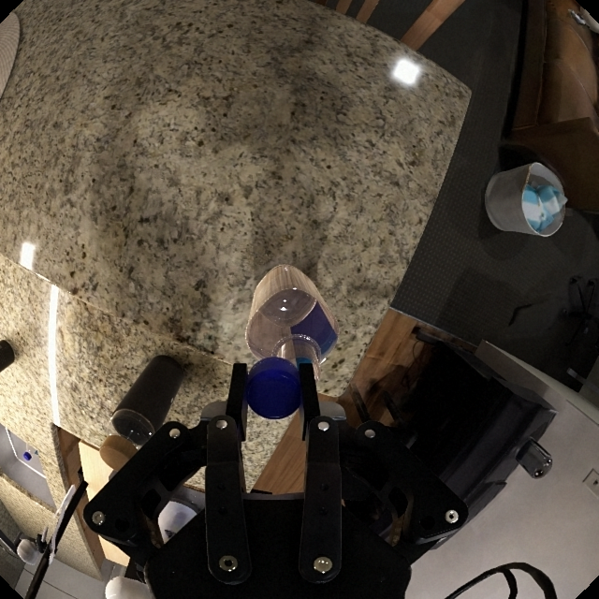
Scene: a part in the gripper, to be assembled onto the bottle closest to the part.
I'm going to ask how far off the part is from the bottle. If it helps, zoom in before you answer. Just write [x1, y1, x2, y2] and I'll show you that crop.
[180, 260, 340, 420]
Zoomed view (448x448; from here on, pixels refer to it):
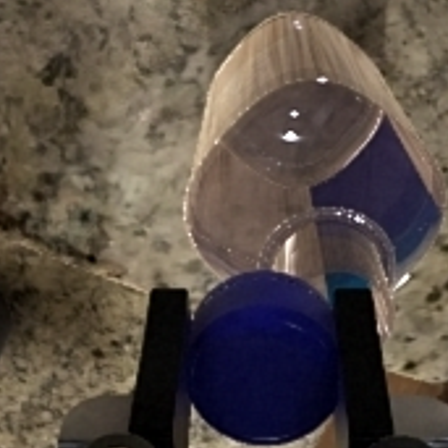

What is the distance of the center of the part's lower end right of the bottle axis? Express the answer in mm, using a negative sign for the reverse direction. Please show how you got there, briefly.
Leading end at (264, 339), bottle at (335, 317)
Gap along the axis ≈ 8.1 mm
Pushed straight on, it lands at (264, 318)
Its miss has a component of 71.2 px left
Scale that way ≈ 4.79 px/mm
Offset = 71.2 / 4.79 = 14.9 mm
Final answer: -14.9

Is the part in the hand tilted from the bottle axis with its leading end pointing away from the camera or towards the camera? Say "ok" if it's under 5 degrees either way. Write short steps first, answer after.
If it were straight, the part would be seen about 33° from end-on
It's seen about 25° from end-on
Its back end leans 33 - 25 = 8° towards the camera, so its leading end points away from the camera
Final answer: away
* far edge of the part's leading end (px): (273, 403)
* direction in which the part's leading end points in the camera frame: [-0.08, -0.14, 0.99]
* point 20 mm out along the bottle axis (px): (345, 372)
